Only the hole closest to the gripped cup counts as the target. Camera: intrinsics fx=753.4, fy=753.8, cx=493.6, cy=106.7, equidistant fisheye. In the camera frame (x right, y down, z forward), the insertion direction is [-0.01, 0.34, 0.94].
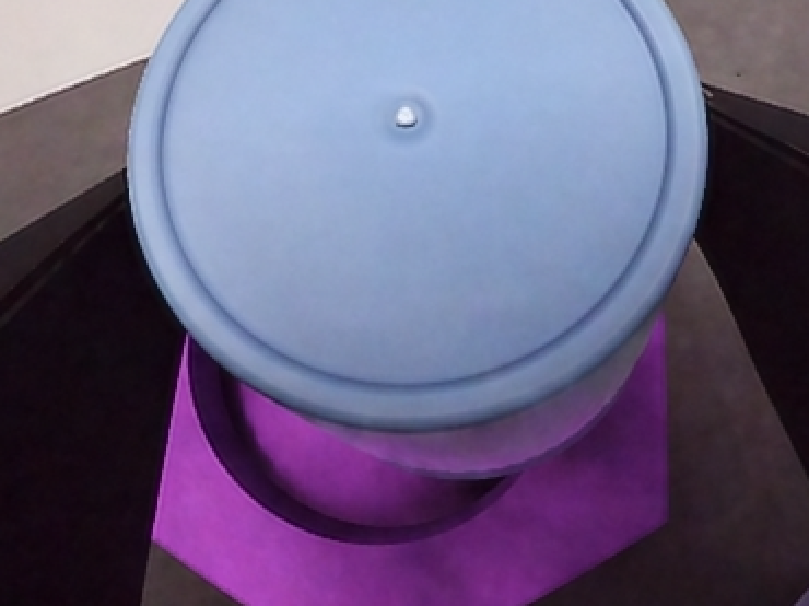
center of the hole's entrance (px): (366, 358)
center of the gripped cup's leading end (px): (462, 295)
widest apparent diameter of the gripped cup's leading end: 362 px
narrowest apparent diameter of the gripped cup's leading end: 352 px
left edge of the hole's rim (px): (187, 347)
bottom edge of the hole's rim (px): (364, 544)
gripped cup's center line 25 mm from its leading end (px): (456, 276)
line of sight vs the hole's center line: 9 degrees
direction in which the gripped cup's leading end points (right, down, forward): [0.01, 0.39, 0.92]
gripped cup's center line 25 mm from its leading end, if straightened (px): (458, 282)
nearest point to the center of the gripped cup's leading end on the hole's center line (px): (363, 358)
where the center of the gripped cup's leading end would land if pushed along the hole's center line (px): (463, 296)

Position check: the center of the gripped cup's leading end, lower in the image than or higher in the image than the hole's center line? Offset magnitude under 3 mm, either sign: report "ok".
higher

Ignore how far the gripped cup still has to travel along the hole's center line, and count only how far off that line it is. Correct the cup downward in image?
Yes

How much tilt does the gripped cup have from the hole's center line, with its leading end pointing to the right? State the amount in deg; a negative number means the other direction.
1

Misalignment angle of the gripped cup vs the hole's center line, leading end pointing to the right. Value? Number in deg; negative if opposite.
1

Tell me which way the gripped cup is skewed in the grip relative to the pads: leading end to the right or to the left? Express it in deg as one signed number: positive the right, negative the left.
1

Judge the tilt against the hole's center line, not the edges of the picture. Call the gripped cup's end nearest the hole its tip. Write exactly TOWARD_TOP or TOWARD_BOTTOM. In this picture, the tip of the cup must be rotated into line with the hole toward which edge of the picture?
TOWARD_TOP

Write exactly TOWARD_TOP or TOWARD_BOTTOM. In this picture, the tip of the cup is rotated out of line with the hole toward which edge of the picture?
TOWARD_BOTTOM
